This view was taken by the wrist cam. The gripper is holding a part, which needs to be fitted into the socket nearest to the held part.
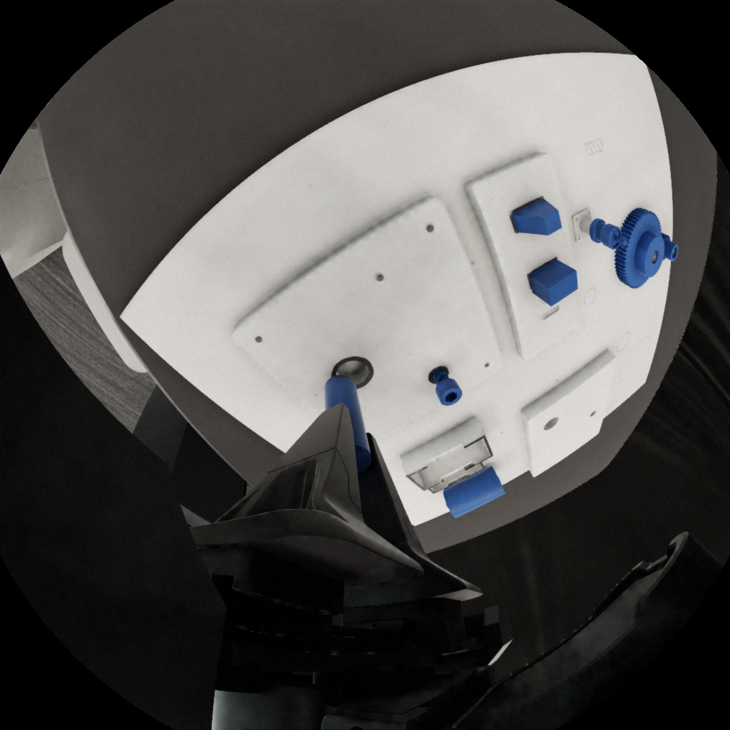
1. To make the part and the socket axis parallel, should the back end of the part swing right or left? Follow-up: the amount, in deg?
0°
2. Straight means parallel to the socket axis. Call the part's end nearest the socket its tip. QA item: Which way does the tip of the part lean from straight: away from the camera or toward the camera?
The tip leans 9° away from the camera.
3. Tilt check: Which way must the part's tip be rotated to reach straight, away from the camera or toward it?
The tip must be rotated 9° toward the camera.
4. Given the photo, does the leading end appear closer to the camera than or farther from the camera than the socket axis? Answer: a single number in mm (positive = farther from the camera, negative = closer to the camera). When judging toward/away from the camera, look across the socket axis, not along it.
2
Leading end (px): (340, 388)
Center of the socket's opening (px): (352, 374)
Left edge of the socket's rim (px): (336, 377)
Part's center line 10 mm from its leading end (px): (341, 399)
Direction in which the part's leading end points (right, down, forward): [-0.14, -0.46, 0.87]
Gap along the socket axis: 6 mm
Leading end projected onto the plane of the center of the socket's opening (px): (339, 380)
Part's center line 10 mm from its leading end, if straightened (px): (342, 401)
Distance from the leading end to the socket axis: 8 mm
